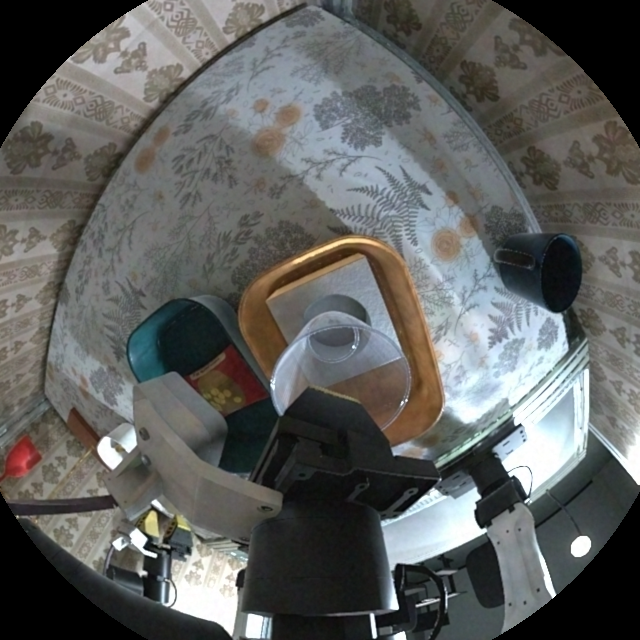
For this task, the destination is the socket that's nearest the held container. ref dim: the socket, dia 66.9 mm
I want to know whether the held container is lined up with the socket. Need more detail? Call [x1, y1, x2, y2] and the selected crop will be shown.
[230, 230, 410, 410]
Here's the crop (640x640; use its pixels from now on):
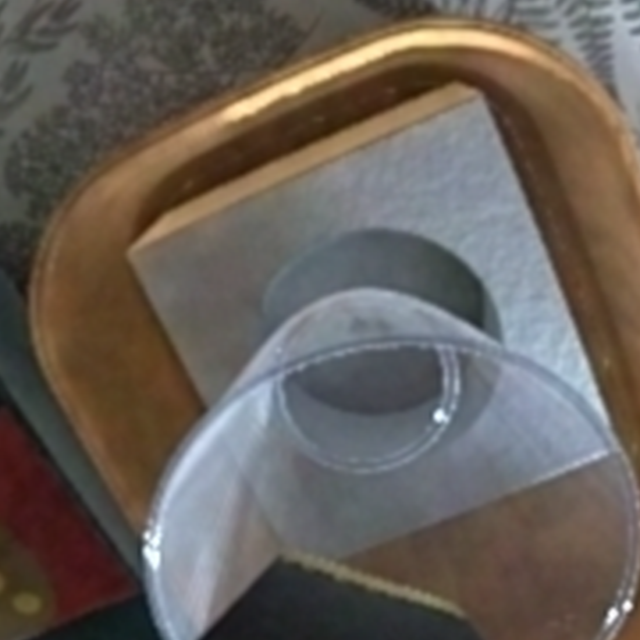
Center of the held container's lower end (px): (364, 383)
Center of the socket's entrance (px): (377, 353)
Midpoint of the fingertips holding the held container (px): (306, 617)
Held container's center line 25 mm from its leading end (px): (370, 418)
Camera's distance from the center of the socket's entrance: 23.3 cm
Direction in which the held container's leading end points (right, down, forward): [-0.01, -0.26, 0.97]
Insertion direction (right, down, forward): [0.04, -0.31, 0.95]
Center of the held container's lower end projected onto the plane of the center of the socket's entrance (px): (363, 376)
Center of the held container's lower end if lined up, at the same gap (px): (377, 359)
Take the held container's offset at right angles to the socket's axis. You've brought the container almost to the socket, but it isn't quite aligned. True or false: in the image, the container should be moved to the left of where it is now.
False
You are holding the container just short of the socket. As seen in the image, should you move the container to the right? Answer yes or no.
Yes
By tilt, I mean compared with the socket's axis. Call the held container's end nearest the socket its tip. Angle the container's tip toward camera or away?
toward
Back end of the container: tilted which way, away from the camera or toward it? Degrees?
Toward the camera, 3°
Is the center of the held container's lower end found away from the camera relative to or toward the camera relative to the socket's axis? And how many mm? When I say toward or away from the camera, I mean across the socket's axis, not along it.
6.4 mm away
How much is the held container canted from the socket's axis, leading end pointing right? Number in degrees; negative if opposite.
-3
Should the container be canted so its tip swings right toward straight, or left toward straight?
Right
